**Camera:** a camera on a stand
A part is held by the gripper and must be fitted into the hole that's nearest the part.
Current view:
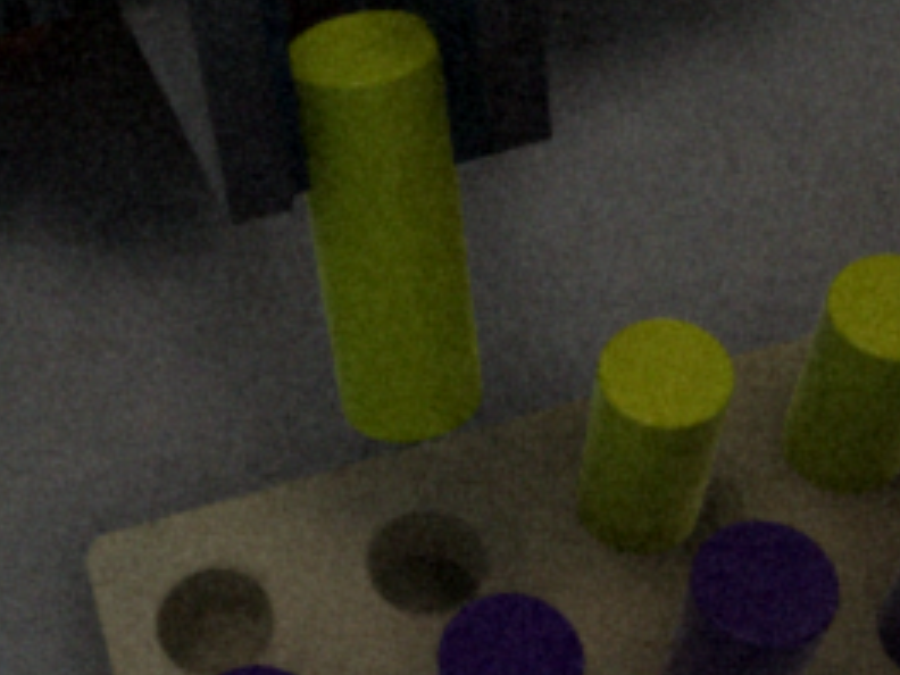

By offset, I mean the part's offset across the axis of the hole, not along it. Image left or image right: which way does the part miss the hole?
Image left
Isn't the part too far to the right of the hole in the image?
No
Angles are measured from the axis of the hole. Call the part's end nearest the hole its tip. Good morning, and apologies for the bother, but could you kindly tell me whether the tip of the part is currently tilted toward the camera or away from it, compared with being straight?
Toward
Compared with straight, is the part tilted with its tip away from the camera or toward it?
It's tilted with its tip toward the camera.
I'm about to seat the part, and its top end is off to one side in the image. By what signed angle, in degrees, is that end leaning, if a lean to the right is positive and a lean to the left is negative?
-7°
